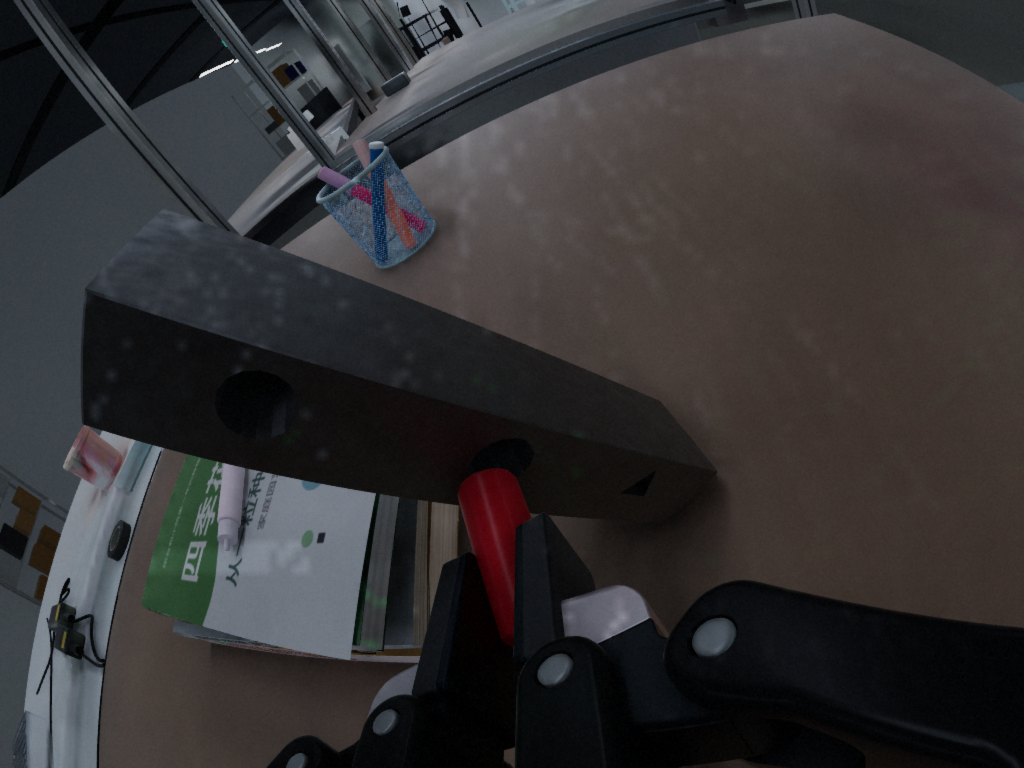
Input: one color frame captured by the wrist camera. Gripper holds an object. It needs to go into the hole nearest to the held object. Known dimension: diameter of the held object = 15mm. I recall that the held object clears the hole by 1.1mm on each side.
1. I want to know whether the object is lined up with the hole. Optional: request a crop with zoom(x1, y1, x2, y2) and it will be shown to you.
zoom(360, 370, 590, 600)
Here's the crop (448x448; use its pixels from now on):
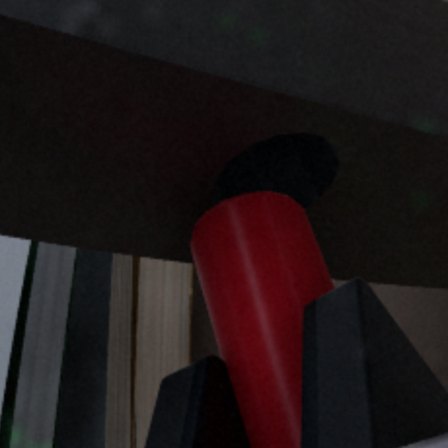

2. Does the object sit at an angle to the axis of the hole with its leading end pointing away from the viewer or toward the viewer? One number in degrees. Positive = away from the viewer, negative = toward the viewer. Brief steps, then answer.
If it were straight, the object would be seen about 55° from end-on
It's seen about 56° from end-on
Its rear end leans 56 - 55 = 1° away from the viewer, so its leading end points toward the viewer
Answer: -1

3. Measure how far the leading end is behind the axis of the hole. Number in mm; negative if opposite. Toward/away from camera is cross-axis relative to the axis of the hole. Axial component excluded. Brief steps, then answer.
Leading end at (245, 224), hole at (276, 180)
Gap along the axis ≈ 4.4 mm
Pushed straight in, it lands at (235, 198)
Its miss has a component of 0.2 px away from the viewer
Scale that way ≈ 4.66 px/mm
Offset = 0.2 / 4.66 = 0.0 mm
Answer: 0.0

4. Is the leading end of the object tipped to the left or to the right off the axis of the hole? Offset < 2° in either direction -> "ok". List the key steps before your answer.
Leading end at (245, 224)
20 mm back along its center line: (291, 361)
If it were straight, that would be at (299, 356)
The difference has a component of 9.8 px to the left
At about 8.85 px/mm, that's 9.8 / 8.85 = 1.1 mm
Its rear end leans asin(1.1 / 20) = 3° that way, so its leading end points to the right
Answer: Right

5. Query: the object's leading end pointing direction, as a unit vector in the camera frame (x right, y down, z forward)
[-0.29, -0.64, 0.71]

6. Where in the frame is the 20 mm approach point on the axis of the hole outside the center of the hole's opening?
(333, 305)

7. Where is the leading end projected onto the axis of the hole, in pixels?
(288, 206)
